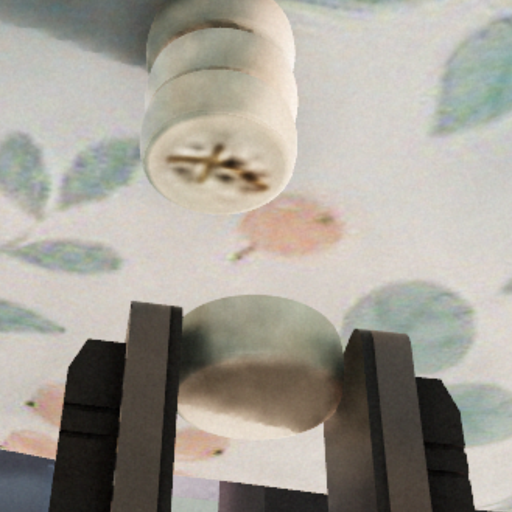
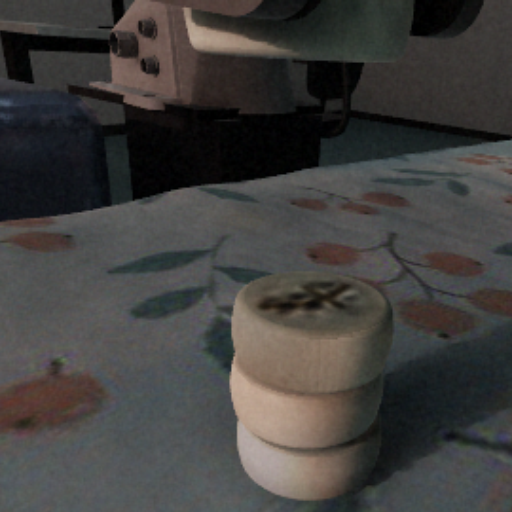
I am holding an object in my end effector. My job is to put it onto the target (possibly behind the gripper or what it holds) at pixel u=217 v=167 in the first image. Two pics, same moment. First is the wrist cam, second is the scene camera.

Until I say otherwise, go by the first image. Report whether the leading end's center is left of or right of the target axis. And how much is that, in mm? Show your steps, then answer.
Leading end at x=254, y=339, target at x=217, y=167
Gap along the axis ≈ 32.3 mm
Pushed straight on, it lands at x=260, y=170
Its miss has a component of 43.2 px right
Scale that way ≈ 6.41 px/mm
Offset = 43.2 / 6.41 = 6.7 mm
Answer: 6.7 mm right
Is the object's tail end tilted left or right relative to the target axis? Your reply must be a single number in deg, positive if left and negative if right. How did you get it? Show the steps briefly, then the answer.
Leading end at x=254, y=339
10 mm back along its center line: x=254, y=401
If it were straight, that would be at x=253, y=399
The difference has a component of 1.2 px right
At about 7.37 px/mm, that's 1.2 / 7.37 = 0.2 mm
Its tail end leans asin(0.2 / 10) = 1° that way, so its leading end points left
Answer: -1
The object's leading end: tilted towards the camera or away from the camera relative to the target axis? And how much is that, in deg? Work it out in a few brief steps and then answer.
If it were straight, the object would be seen about 55° from end-on
It's seen about 57° from end-on
Its tail end leans 57 - 55 = 2° away from the camera, so its leading end points towards the camera
Answer: 2 degrees towards
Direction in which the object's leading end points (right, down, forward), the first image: [0.03, -0.83, 0.55]
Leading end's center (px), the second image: x=299, y=57
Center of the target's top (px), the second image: x=314, y=297
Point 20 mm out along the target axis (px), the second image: x=323, y=161
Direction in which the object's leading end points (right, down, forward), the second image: [-0.04, 0.88, 0.47]
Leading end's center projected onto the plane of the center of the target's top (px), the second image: x=289, y=312
